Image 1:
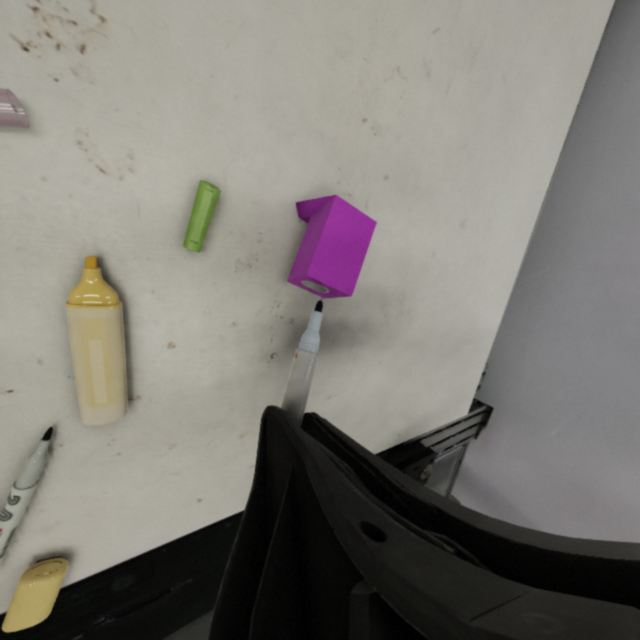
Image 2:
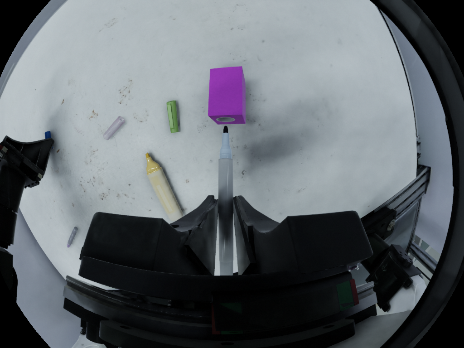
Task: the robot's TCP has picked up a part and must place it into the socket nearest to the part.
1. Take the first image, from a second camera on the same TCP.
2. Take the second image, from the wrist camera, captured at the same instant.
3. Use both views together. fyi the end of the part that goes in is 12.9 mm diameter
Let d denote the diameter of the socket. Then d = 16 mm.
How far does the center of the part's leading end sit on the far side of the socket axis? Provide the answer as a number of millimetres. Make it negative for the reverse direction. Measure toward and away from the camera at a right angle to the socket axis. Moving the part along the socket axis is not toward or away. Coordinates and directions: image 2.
-11
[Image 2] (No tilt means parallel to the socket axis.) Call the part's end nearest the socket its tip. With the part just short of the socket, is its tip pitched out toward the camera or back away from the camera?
Back away from the camera
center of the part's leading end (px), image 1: (320, 300)
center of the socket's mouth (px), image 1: (315, 286)
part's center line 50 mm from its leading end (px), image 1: (298, 385)
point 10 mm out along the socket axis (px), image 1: (309, 301)
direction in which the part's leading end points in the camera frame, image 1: [0.24, -0.95, 0.21]
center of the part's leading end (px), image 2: (225, 125)
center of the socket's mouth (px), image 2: (225, 119)
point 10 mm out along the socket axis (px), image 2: (225, 129)
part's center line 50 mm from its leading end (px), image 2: (225, 181)
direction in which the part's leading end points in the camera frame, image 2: [0.00, -1.00, 0.07]
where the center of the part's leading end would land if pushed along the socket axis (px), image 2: (225, 116)
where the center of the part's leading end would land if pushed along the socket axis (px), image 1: (325, 287)
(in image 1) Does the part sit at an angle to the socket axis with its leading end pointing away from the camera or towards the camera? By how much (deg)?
away, 6°
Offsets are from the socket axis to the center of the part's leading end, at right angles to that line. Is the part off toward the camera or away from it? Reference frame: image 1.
toward
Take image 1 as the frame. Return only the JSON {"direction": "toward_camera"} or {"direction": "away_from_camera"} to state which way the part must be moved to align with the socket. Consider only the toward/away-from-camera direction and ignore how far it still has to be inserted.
{"direction": "away_from_camera"}
